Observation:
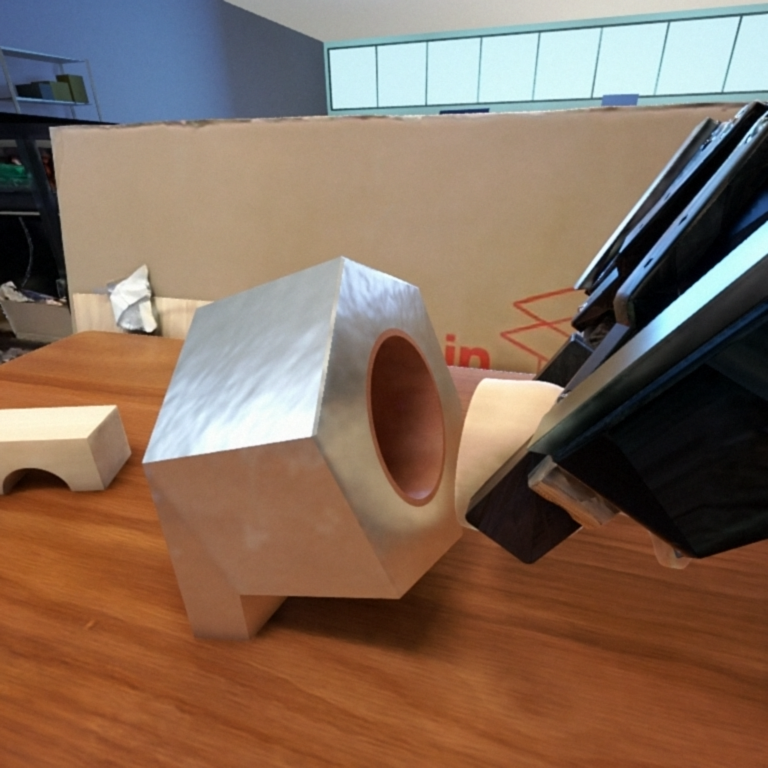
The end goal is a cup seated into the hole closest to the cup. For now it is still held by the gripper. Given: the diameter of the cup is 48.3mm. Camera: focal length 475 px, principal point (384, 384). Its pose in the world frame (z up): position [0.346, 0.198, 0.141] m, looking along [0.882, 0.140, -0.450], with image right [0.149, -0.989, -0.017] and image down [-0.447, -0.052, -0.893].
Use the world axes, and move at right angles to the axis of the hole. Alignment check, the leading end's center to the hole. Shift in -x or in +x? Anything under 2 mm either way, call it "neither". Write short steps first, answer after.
Move down in the image ≈ -13.6 mm, along [-0.53, -0.21, -0.83]
Move away from the camera ≈ -15.0 mm, along [0.83, -0.33, -0.45]
x: -13.6 × -0.53 + -15.0 × 0.83 = -5.2 mm
Answer: -x

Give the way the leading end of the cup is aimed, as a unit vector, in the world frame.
[0.27, 0.96, -0.05]

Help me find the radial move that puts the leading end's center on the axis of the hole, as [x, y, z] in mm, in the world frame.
[-5.4, 7.8, 17.9]

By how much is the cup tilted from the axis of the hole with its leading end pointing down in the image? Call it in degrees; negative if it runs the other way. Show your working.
Leading end at (475, 451)
10 mm back along its center line: (507, 457)
If it were straight, that would be at (507, 447)
The difference has a component of 10.0 px down in the image
At about 3.33 px/mm, that's 10.0 / 3.33 = 3.0 mm
Its tail end leans asin(3.0 / 10) = 17° that way, so its leading end points up in the image
Answer: -17

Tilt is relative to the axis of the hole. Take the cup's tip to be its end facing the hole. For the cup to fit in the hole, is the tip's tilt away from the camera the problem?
No

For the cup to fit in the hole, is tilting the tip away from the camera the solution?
Yes

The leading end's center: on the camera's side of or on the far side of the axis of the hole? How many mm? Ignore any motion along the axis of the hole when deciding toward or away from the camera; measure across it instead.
far side, 15.0 mm

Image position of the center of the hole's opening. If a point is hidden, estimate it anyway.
(411, 415)

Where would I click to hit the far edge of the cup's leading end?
(489, 445)

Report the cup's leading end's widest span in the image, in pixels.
149 px

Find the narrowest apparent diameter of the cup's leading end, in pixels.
30 px

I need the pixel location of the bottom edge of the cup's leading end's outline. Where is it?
(465, 524)

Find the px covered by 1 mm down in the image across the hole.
3.3

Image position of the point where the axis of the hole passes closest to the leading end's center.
(452, 408)

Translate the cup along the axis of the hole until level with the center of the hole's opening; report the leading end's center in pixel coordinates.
(436, 455)
